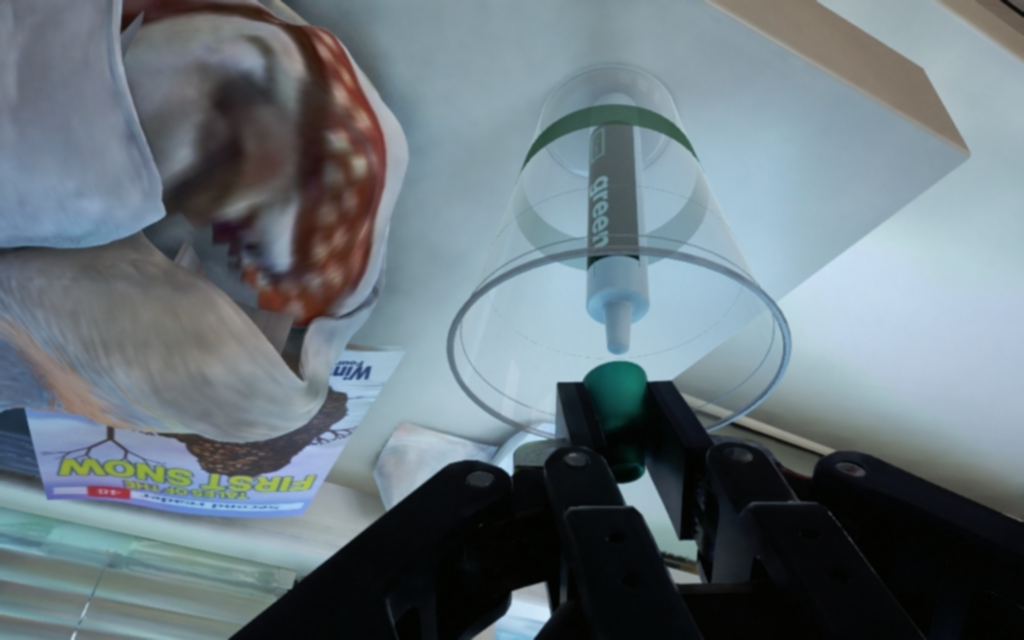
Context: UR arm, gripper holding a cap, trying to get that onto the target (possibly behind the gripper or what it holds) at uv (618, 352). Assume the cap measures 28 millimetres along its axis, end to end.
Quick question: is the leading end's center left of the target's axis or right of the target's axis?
left

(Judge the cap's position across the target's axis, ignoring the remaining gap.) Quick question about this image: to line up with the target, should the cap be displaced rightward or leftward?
It should be displaced rightward.

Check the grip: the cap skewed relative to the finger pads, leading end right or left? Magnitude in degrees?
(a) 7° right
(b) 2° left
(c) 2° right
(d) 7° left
c

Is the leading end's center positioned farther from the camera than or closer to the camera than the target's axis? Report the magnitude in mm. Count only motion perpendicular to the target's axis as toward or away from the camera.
0.9 mm farther

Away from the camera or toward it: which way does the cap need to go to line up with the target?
toward

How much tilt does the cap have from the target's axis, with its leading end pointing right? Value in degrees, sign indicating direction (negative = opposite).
-4

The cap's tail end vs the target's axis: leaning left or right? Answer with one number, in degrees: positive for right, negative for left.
+4

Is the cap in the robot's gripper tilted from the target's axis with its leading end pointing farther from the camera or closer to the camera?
farther
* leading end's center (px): (613, 380)
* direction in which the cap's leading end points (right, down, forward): [0.01, -0.73, 0.69]
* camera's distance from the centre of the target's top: 18.0 cm
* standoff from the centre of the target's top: 8.3 mm
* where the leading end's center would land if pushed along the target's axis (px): (612, 354)
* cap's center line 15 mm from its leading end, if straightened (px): (614, 431)
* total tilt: 6°
